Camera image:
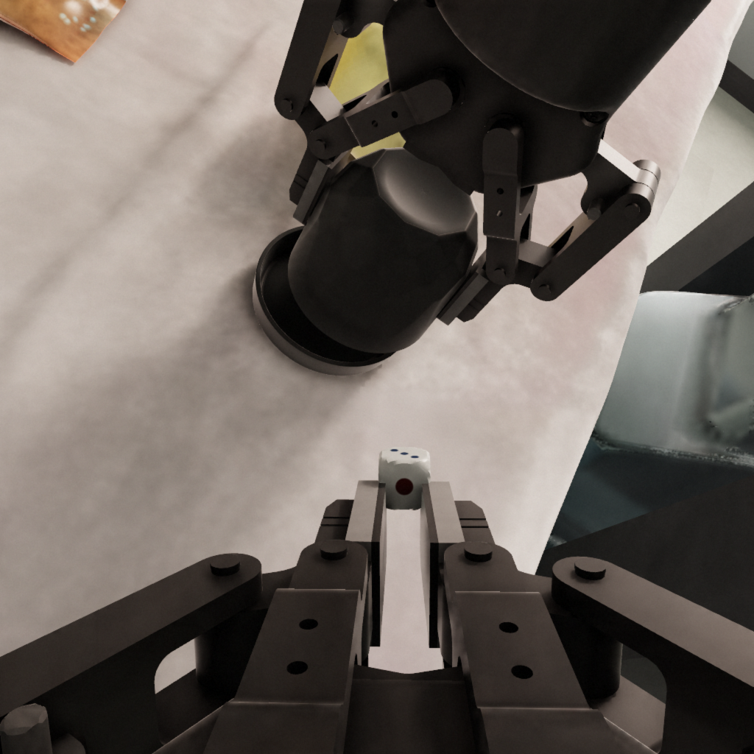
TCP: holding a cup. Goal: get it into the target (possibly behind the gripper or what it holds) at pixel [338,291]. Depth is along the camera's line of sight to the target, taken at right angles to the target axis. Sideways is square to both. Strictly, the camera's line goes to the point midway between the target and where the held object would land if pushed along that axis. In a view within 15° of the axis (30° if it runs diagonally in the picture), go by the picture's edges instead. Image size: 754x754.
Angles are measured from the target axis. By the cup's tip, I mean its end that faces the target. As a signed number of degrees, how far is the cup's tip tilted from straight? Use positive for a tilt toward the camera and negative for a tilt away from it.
+3°
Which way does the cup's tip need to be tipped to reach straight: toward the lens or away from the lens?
Away from the lens, by 3°.
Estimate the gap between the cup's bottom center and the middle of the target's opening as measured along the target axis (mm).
10.1 mm
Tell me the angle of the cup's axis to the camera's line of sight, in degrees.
43°
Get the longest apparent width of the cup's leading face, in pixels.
155 px
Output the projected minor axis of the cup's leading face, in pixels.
113 px
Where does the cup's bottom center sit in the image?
(362, 286)
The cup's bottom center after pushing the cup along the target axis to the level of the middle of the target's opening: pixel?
(355, 297)
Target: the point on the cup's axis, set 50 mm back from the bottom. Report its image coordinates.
(406, 218)
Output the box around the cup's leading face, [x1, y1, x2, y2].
[288, 225, 431, 353]
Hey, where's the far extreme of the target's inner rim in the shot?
(369, 243)
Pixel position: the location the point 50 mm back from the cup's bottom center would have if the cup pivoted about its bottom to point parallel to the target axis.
(404, 221)
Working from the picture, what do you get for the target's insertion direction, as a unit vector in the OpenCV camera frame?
[-0.38, 0.43, 0.82]
